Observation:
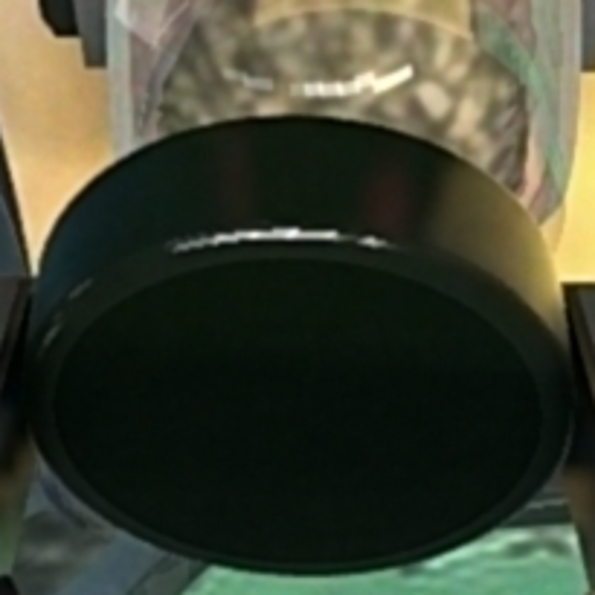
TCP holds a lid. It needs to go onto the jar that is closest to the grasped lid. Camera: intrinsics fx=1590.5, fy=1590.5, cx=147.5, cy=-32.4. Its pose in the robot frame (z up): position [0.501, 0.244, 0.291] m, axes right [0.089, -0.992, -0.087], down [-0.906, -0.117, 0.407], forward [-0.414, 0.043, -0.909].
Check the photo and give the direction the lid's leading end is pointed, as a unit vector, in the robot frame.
[0.22, 0.03, -0.97]

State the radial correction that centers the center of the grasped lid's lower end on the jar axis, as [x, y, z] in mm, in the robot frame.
[1.4, -6.7, 0.0]

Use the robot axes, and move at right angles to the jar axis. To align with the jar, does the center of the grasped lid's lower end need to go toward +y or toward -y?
-y

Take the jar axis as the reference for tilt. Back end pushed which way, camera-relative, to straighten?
Toward the camera.

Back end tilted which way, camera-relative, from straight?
Away from the camera.

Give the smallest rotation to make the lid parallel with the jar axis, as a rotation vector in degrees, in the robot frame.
[-2, 13, 0]

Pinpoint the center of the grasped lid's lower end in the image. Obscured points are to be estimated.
(294, 303)

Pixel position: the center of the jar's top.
(343, 161)

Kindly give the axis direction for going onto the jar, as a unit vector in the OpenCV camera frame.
[0.09, -0.41, 0.91]

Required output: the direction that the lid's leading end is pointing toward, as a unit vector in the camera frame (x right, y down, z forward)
[0.08, -0.60, 0.80]

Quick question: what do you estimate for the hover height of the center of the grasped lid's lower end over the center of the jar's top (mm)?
33.6 mm

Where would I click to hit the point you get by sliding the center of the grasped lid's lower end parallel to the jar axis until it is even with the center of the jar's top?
(295, 164)
